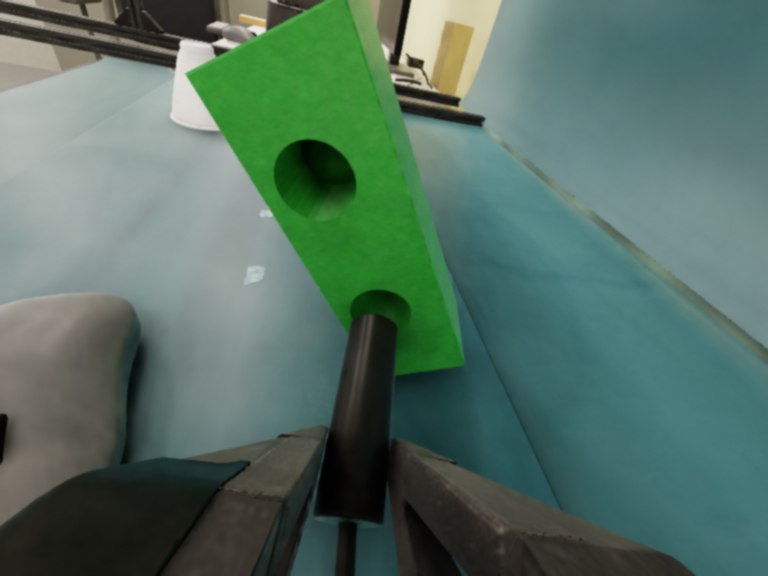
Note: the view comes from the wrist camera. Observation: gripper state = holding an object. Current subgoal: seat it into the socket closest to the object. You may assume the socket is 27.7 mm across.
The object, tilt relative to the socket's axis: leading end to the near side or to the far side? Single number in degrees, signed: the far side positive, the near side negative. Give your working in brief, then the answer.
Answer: If it were straight, the object would be seen about 48° from end-on
It's seen about 55° from end-on
Its tail end leans 55 - 48 = 7° to the far side, so its leading end points to the near side
=> -7
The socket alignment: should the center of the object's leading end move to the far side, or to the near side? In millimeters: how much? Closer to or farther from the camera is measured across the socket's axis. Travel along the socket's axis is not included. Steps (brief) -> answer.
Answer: Leading end at (374, 327), socket at (380, 313)
Gap along the axis ≈ 3.6 mm
Pushed straight in, it lands at (374, 322)
Its miss has a component of 9.5 px to the far side
Scale that way ≈ 1.54 px/mm
Offset = 9.5 / 1.54 = 6.2 mm
=> Near side, 6.2 mm
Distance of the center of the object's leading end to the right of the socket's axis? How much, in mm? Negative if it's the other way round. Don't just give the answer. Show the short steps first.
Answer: Leading end at (374, 327), socket at (380, 313)
Gap along the axis ≈ 3.6 mm
Pushed straight in, it lands at (374, 322)
Its miss has a component of 4.5 px left
Scale that way ≈ 2.19 px/mm
Offset = 4.5 / 2.19 = 2.1 mm
=> -2.1
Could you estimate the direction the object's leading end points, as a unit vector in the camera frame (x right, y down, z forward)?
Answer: [0.09, -0.74, 0.67]
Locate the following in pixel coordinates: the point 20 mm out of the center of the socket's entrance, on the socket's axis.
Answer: (376, 348)
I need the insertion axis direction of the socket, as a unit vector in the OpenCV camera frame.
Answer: [0.08, -0.64, 0.76]
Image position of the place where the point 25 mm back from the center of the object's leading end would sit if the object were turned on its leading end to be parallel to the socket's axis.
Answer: (367, 374)
